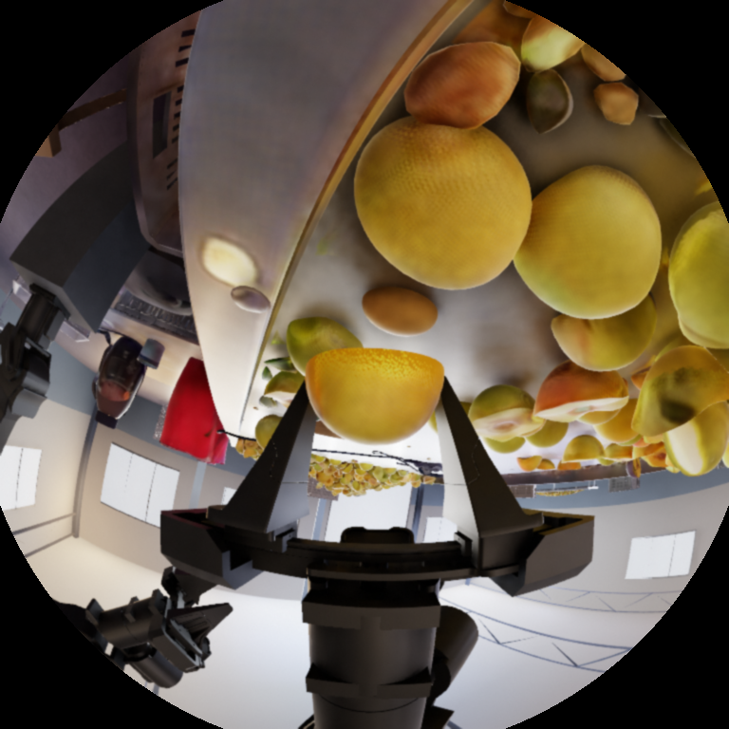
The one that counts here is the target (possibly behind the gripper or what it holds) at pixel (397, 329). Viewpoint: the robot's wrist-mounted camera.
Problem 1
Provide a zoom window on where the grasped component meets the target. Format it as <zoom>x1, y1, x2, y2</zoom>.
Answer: <zoom>280, 290, 490, 500</zoom>
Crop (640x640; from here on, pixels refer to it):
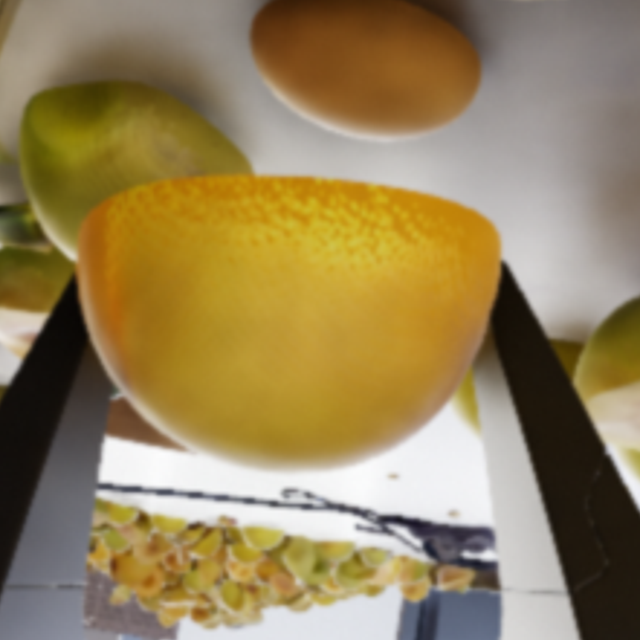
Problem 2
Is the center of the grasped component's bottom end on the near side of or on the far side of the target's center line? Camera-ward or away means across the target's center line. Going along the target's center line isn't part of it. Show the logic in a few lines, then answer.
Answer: Leading end at (291, 257), target at (359, 119)
Gap along the axis ≈ 20.5 mm
Pushed straight on, it lands at (309, 144)
Its miss has a component of 32.5 px to the far side
Scale that way ≈ 3.3 px/mm
Offset = 32.5 / 3.3 = 9.8 mm
=> Far side
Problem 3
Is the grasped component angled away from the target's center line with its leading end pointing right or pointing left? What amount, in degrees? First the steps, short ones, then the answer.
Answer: Leading end at (291, 257)
30 mm back along its center line: (286, 451)
If it were straight, that would be at (260, 448)
The difference has a component of 25.8 px right
At about 7.0 px/mm, that's 25.8 / 7.0 = 3.7 mm
Its rear end leans asin(3.7 / 30) = 7° that way, so its leading end points left
=> Left, 7°
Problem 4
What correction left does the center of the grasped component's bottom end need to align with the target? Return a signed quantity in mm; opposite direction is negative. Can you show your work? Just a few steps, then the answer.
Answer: Leading end at (291, 257), target at (359, 119)
Gap along the axis ≈ 20.5 mm
Pushed straight on, it lands at (309, 144)
Its miss has a component of 45.8 px left
Scale that way ≈ 6.24 px/mm
Offset = 45.8 / 6.24 = 7.3 mm
=> -7.3
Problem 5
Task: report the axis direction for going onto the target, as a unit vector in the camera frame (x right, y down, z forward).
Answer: [0.16, -0.89, 0.42]
